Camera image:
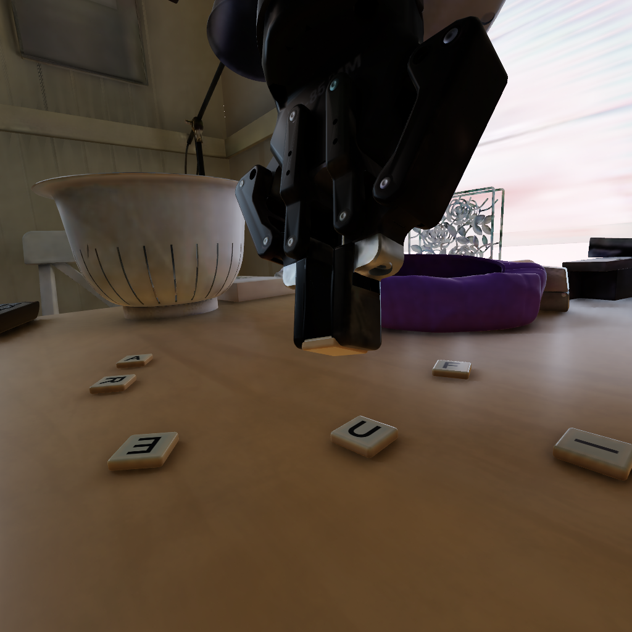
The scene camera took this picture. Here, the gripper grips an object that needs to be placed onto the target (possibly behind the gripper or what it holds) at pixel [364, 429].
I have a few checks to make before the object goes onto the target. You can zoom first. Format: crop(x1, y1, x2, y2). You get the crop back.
crop(250, 280, 430, 460)
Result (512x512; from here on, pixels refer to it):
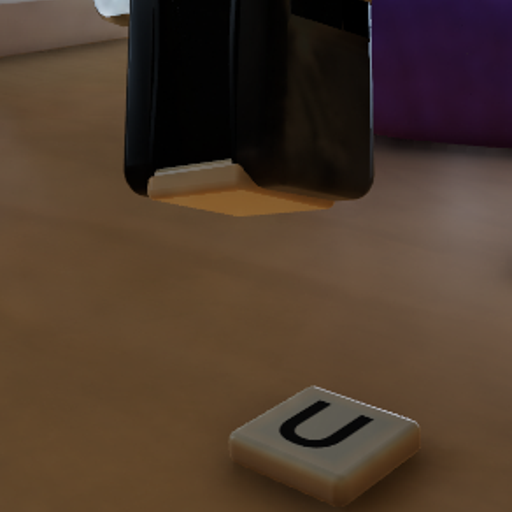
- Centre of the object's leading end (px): [240, 204]
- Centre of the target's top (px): [324, 426]
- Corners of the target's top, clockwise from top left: [223, 432], [311, 381], [425, 421], [340, 482]
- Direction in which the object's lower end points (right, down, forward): [-0.06, 0.97, -0.25]
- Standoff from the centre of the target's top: 28.4 mm
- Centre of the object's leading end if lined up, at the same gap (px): [317, 218]
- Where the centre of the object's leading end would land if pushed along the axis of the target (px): [249, 400]

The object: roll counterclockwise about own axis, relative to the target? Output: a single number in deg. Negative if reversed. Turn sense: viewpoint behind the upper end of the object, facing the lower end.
-2

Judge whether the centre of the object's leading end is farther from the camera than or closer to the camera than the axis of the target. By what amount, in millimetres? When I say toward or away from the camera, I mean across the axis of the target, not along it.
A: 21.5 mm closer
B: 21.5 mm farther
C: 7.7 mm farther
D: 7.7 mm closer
C

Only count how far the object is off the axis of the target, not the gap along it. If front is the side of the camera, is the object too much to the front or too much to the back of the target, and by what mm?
Too much to the back, 7.7 mm.

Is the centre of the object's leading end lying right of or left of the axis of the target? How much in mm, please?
Left, 9.9 mm

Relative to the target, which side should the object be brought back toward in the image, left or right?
Right

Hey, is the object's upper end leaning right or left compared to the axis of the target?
Right

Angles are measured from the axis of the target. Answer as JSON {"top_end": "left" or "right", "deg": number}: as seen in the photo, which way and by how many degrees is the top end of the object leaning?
{"top_end": "right", "deg": 4}

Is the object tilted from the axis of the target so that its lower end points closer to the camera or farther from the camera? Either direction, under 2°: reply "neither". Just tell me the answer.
Closer

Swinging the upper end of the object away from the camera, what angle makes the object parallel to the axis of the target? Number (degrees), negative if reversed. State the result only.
-25
